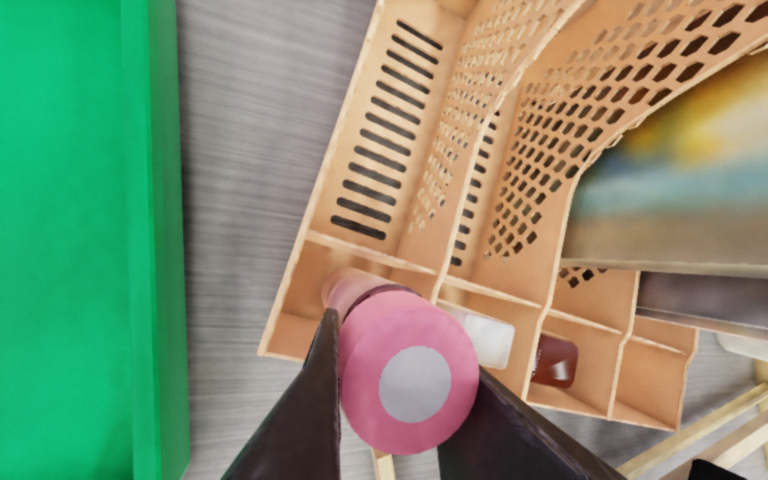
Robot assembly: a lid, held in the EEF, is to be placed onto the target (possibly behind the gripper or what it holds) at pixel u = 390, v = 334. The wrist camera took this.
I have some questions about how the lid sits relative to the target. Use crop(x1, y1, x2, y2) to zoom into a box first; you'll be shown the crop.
crop(280, 190, 490, 400)
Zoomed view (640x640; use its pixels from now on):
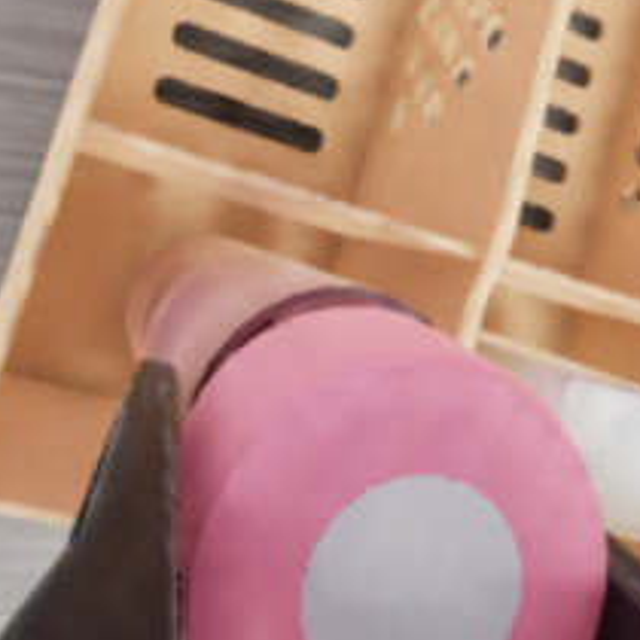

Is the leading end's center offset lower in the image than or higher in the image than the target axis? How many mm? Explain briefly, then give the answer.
Leading end at (347, 484), target at (335, 440)
Gap along the axis ≈ 7.8 mm
Pushed straight on, it lands at (328, 463)
Its miss has a component of 22.0 px down in the image
Scale that way ≈ 7.55 px/mm
Offset = 22.0 / 7.55 = 2.9 mm
=> 2.9 mm lower

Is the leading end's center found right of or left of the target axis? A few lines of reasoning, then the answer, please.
Leading end at (347, 484), target at (335, 440)
Gap along the axis ≈ 7.8 mm
Pushed straight on, it lands at (328, 463)
Its miss has a component of 7.3 px left
Scale that way ≈ 7.12 px/mm
Offset = 7.3 / 7.12 = 1.0 mm
=> Left

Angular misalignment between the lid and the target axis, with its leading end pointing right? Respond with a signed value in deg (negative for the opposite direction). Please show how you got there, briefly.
Leading end at (347, 484)
20 mm back along its center line: (397, 565)
If it were straight, that would be at (412, 556)
The difference has a component of 14.5 px left
At about 9.31 px/mm, that's 14.5 / 9.31 = 1.6 mm
Its tail end leans asin(1.6 / 20) = 5° that way, so its leading end points right
=> +5
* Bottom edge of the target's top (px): (335, 598)
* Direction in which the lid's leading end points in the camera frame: [-0.22, 0.00, 0.98]
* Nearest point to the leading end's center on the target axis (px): (354, 459)
